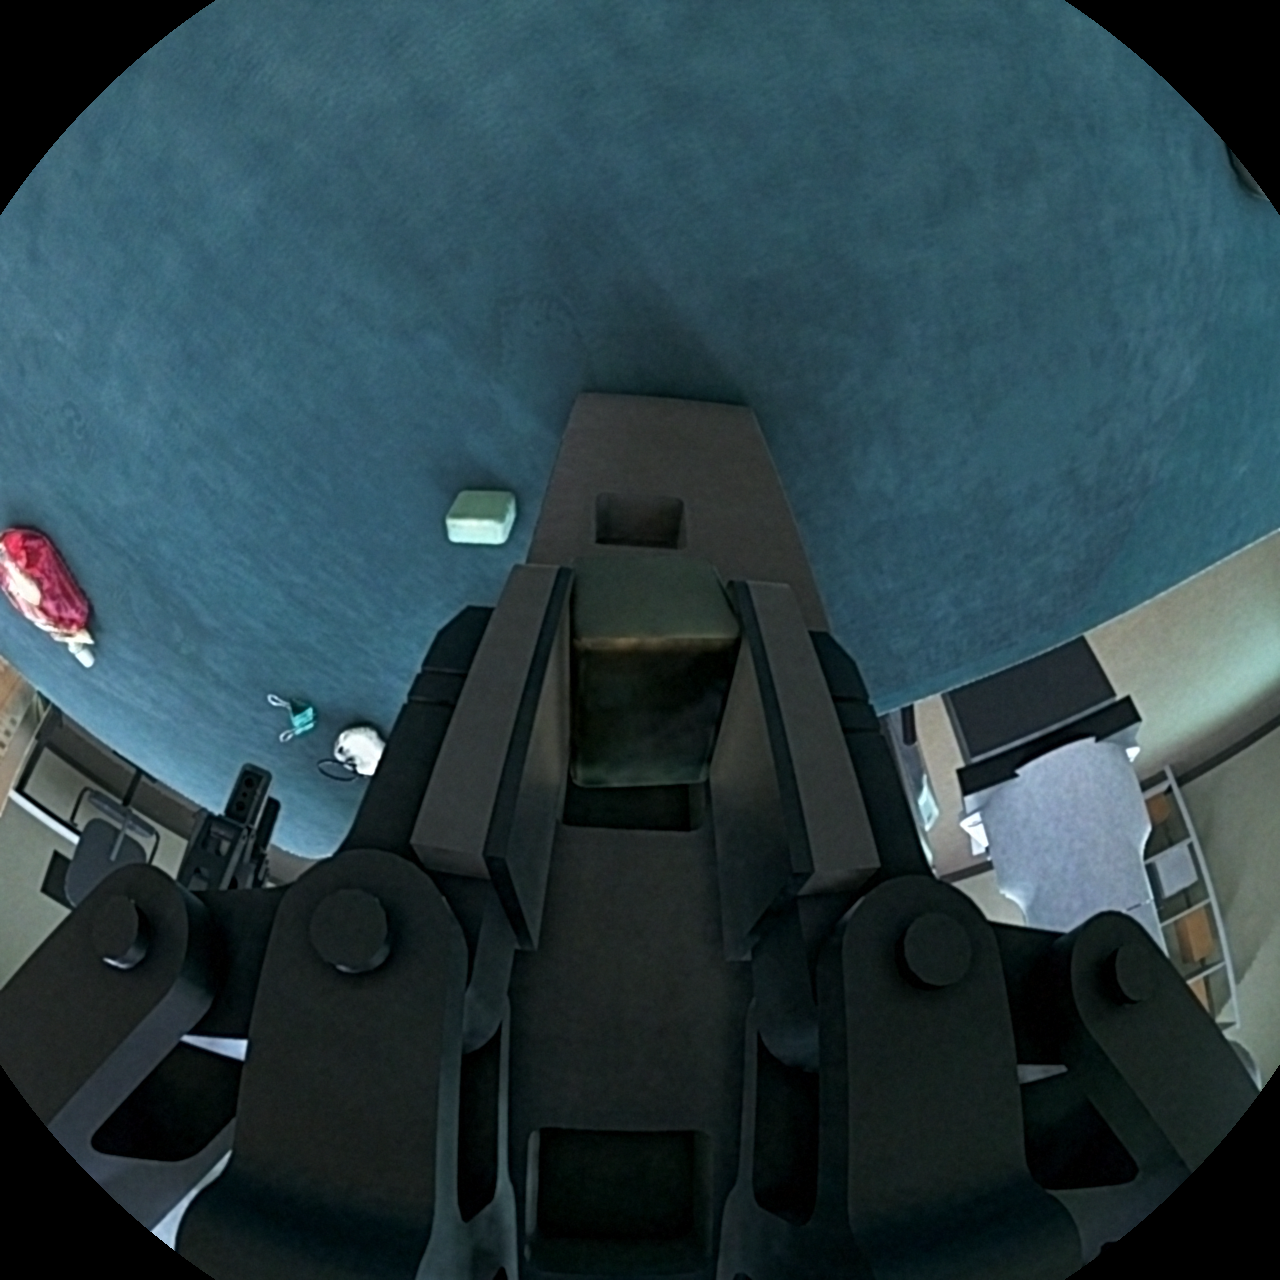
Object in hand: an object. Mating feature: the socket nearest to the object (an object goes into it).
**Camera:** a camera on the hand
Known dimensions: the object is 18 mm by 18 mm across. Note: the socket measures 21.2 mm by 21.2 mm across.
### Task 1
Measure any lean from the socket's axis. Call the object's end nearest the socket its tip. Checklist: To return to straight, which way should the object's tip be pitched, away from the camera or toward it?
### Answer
The tip should be pitched 11.1° away from the camera.
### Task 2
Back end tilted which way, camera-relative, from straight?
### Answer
Away from the camera.
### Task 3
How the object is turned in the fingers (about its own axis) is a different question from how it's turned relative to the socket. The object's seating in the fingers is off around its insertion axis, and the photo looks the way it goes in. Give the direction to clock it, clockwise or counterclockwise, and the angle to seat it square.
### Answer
clockwise, 7.7°
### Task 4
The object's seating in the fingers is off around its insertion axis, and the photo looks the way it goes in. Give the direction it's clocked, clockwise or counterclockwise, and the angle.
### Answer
counterclockwise, 7.7°
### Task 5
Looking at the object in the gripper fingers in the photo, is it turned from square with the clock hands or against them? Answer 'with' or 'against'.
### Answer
against
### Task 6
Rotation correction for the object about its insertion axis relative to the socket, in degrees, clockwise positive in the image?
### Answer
+6.8
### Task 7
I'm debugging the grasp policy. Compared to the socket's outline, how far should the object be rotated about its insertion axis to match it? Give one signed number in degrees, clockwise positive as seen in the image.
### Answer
6.8°
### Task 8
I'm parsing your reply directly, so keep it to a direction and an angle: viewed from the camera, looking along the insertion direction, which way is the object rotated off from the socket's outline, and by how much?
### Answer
counterclockwise 6.8°
